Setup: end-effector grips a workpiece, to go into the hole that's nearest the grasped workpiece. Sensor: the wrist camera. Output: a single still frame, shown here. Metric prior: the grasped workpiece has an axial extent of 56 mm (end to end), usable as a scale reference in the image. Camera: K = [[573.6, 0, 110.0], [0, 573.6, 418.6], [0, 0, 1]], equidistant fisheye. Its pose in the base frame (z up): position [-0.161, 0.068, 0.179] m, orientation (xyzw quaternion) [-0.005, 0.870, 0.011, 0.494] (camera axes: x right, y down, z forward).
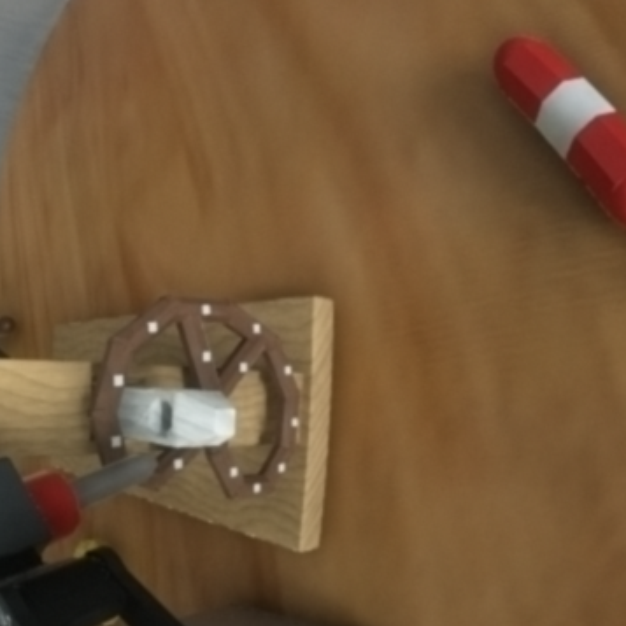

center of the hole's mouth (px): [160, 416]
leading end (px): [153, 461]
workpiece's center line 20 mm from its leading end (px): [86, 490]
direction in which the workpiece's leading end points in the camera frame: [0.74, -0.25, 0.63]
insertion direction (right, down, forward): [0.86, -0.01, 0.51]
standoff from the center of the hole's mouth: 5.7 mm
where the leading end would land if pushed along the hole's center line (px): [174, 460]
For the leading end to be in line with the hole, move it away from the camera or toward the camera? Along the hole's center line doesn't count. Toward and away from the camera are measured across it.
away
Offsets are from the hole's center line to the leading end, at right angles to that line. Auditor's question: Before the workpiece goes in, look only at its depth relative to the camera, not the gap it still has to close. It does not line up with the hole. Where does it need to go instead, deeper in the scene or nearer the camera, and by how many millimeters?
Deeper in the scene, 4.7 mm
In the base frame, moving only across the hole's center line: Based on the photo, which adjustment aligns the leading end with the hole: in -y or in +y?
-y
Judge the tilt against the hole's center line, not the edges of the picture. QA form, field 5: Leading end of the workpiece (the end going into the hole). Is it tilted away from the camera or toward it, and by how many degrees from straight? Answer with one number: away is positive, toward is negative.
9.0°
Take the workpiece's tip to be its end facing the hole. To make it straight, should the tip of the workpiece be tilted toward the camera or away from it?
The tip should be tilted 9.0° toward the camera.
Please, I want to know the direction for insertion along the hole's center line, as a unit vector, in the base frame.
[0.00, 0.00, -1.00]
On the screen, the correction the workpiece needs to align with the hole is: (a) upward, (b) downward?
(a) upward
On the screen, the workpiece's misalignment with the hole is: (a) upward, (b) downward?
(b) downward
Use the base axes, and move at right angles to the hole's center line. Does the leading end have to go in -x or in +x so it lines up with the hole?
+x
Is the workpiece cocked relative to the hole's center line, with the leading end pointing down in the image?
no
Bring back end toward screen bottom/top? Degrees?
Toward screen top, 14.1°
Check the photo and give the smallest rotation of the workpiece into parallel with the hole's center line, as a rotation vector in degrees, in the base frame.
[14, 10, 0]
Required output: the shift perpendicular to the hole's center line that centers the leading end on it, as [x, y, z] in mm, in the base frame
[5.4, -10.0, 0.0]
